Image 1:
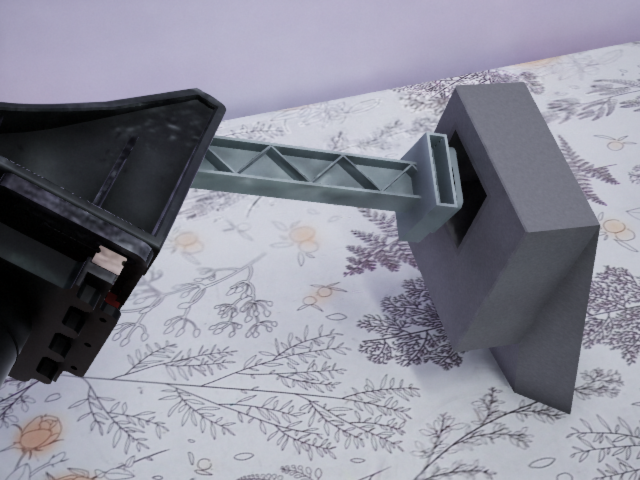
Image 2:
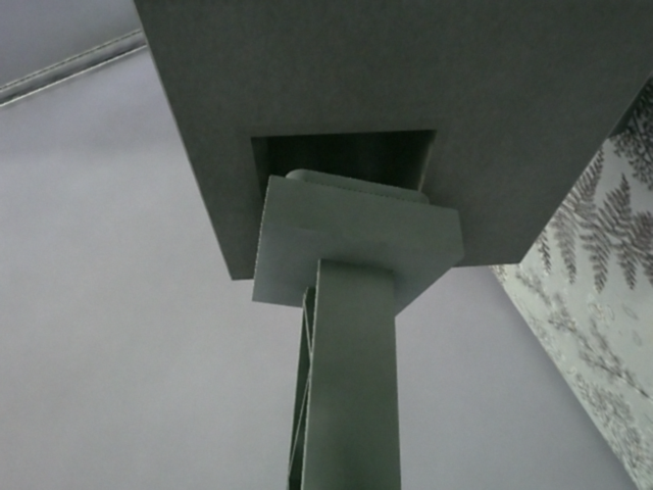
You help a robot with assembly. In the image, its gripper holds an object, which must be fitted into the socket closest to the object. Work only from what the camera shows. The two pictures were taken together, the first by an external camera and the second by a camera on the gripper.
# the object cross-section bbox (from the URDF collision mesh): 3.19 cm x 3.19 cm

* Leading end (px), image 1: (443, 190)
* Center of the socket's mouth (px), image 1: (456, 189)
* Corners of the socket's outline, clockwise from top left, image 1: (455, 129), (487, 195), (457, 249), (428, 184)
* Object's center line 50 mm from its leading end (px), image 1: (327, 176)
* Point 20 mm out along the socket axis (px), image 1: (411, 193)
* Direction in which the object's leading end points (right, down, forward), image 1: [0.91, 0.09, 0.39]
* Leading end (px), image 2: (344, 220)
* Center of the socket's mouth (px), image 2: (341, 200)
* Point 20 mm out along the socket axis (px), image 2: (352, 278)
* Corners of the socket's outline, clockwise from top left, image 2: (250, 137), (437, 129), (406, 245), (271, 252)
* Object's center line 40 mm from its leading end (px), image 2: (335, 440)
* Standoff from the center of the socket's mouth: 6 mm
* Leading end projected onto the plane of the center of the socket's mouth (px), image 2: (341, 200)
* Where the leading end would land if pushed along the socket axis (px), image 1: (456, 189)

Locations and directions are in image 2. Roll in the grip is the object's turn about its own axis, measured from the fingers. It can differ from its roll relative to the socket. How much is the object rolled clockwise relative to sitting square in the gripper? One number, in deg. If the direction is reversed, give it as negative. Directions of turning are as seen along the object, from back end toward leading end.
2

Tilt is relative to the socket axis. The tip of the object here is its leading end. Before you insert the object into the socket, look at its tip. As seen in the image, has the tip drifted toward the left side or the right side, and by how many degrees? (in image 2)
The right side, 8 degrees

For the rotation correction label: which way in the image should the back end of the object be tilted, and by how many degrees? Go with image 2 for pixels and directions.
Right, 8°

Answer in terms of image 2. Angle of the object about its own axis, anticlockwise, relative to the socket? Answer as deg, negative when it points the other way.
-12

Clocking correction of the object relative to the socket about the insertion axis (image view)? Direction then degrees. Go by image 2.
CCW 12 deg

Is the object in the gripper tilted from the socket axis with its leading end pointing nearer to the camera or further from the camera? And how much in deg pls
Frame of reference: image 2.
Nearer, 7 degrees

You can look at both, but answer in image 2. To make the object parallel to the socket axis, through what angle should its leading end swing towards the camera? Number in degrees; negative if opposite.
-7

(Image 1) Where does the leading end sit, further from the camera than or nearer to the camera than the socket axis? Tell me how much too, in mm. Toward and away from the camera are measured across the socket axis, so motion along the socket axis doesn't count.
0 mm
